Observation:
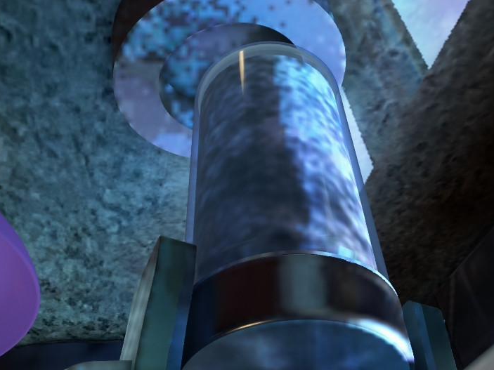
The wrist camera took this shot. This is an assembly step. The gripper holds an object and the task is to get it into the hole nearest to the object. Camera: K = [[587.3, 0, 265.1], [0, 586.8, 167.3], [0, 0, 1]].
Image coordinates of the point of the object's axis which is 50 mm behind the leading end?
(278, 222)

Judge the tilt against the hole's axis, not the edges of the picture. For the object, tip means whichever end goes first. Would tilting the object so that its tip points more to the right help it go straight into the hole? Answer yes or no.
no

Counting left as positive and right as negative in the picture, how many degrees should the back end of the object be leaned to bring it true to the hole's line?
-6°

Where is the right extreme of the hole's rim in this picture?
(304, 67)

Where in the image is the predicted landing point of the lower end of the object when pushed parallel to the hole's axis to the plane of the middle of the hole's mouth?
(262, 83)

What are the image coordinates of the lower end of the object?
(267, 101)

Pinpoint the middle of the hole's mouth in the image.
(232, 84)

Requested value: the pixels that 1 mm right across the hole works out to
3.3

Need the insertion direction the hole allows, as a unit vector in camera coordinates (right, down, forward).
[-0.18, -0.75, 0.63]

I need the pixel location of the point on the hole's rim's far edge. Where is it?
(245, 132)

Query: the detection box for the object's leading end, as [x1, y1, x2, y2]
[197, 38, 336, 154]

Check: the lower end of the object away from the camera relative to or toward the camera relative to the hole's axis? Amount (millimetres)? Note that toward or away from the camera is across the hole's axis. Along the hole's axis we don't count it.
away, 2.7 mm

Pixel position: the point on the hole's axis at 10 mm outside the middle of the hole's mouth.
(237, 106)

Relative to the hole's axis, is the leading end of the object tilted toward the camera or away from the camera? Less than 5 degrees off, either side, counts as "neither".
away

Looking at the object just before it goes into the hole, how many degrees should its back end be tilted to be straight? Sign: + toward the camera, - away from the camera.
-10°

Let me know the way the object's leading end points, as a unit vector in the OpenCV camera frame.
[-0.05, -0.65, 0.75]

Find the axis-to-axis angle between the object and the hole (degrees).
12 degrees
